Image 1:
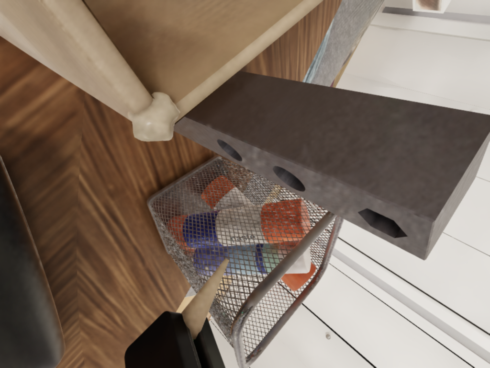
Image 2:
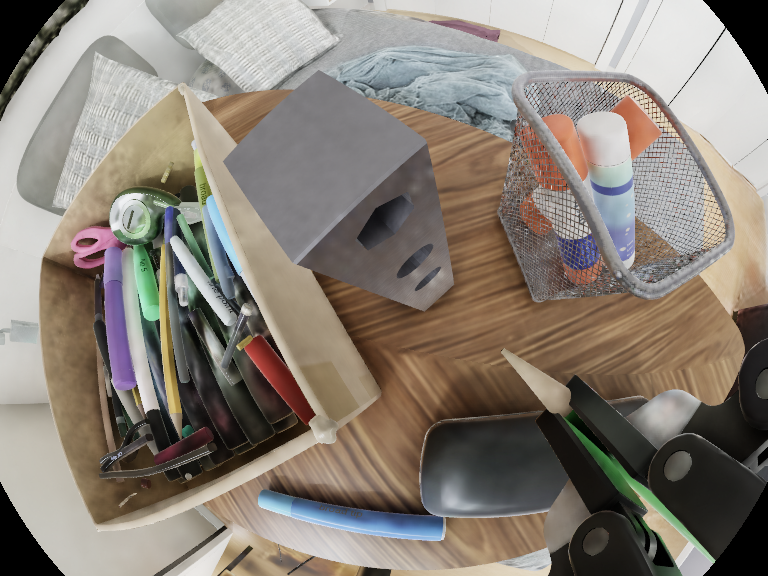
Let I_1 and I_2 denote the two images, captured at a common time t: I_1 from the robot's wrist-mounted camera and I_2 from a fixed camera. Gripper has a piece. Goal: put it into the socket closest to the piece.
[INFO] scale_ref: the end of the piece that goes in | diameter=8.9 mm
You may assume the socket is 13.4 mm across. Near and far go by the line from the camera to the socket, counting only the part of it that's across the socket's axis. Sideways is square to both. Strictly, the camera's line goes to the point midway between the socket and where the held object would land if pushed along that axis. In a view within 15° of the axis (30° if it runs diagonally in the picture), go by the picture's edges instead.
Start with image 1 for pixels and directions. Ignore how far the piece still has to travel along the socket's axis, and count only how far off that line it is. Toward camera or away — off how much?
2 mm away from the camera.
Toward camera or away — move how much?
2 mm toward the camera.
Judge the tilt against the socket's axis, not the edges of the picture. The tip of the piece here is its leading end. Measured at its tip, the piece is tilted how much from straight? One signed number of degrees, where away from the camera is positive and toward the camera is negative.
-5°
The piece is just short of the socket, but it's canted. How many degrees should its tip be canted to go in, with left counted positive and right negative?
-7°
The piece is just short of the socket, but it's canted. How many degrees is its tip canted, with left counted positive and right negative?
+7°
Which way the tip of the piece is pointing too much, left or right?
It points too much to the left.
